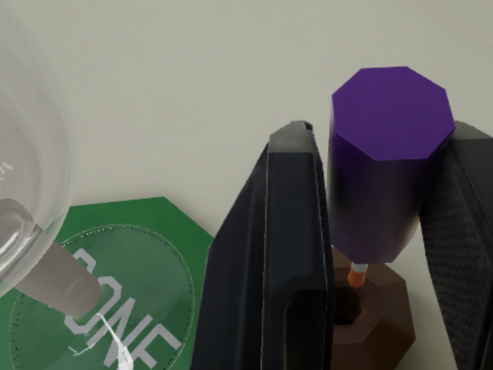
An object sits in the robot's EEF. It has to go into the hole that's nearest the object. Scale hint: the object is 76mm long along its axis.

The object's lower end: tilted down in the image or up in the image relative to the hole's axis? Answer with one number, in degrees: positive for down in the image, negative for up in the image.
3
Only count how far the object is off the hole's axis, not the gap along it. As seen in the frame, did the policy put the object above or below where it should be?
Above
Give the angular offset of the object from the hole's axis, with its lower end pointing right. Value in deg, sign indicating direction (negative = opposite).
-1
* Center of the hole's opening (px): (342, 304)
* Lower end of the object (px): (355, 281)
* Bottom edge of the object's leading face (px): (356, 289)
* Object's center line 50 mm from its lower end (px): (374, 192)
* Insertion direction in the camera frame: [0.04, 0.54, 0.84]
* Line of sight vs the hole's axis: 14°
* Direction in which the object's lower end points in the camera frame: [0.02, 0.58, 0.81]
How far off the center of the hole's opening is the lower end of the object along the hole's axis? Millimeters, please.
Can't tell exactly from nearly end-on: roughly 10 to 27 mm. A look from the side would help.
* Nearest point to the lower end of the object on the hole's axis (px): (345, 287)
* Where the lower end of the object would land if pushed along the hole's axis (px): (352, 298)
